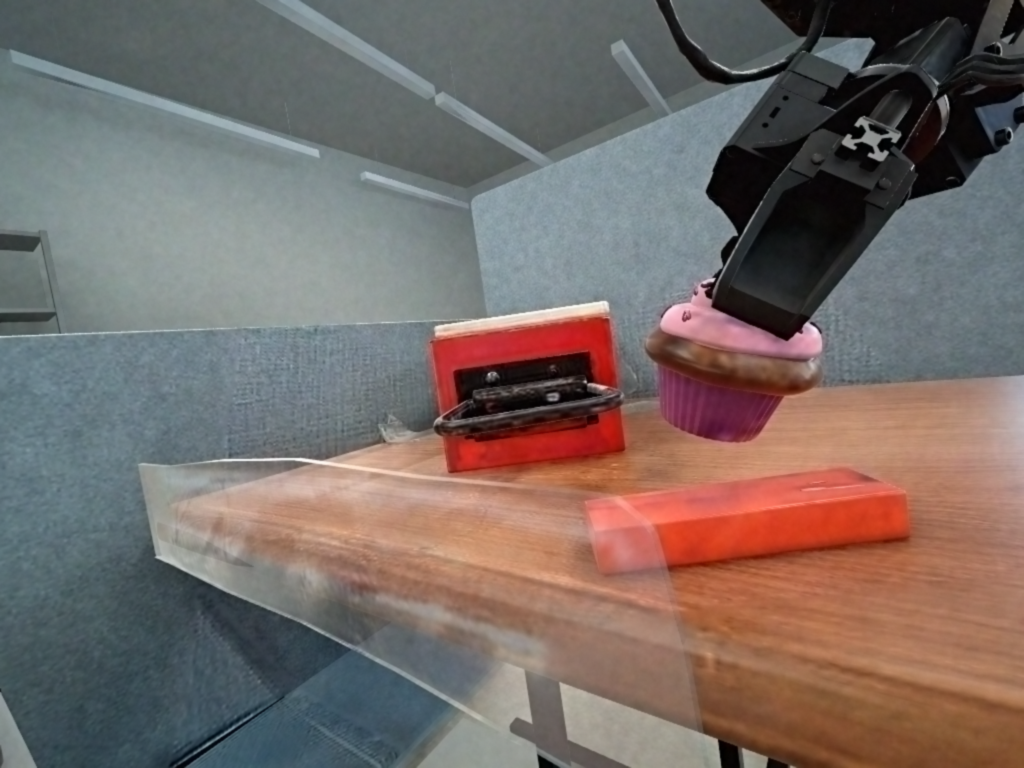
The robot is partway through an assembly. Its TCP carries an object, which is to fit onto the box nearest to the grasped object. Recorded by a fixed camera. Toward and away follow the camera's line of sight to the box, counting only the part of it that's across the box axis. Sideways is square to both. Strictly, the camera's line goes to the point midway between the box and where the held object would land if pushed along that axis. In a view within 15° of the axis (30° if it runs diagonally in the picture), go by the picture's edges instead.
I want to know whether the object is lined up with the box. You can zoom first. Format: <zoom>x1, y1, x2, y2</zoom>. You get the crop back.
<zoom>430, 188, 1010, 768</zoom>
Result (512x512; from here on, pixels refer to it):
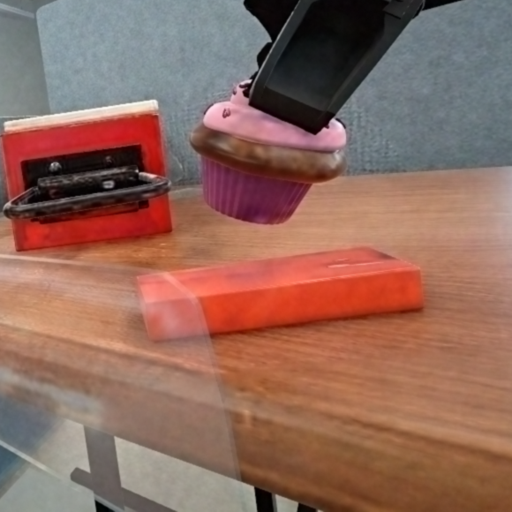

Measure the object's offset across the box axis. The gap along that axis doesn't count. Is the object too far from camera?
Yes

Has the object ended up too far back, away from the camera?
Yes

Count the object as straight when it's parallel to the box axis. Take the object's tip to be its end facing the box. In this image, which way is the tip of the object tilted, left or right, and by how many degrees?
Left, 18.6 degrees

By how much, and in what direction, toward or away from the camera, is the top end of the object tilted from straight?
8.2° toward the camera

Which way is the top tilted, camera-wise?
Toward the camera.
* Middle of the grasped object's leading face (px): (244, 208)
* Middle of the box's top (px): (263, 271)
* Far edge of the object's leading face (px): (245, 196)
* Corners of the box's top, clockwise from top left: (135, 275), (365, 245), (423, 266), (144, 301)
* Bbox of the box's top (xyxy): [135, 245, 423, 301]
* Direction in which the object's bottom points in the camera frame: [-0.11, 0.95, 0.31]
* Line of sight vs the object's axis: 71.4 degrees

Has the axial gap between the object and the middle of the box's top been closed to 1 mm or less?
No
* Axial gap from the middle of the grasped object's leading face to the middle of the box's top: 22.8 mm
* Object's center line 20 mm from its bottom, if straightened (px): (238, 156)
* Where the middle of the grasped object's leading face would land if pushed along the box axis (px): (251, 267)
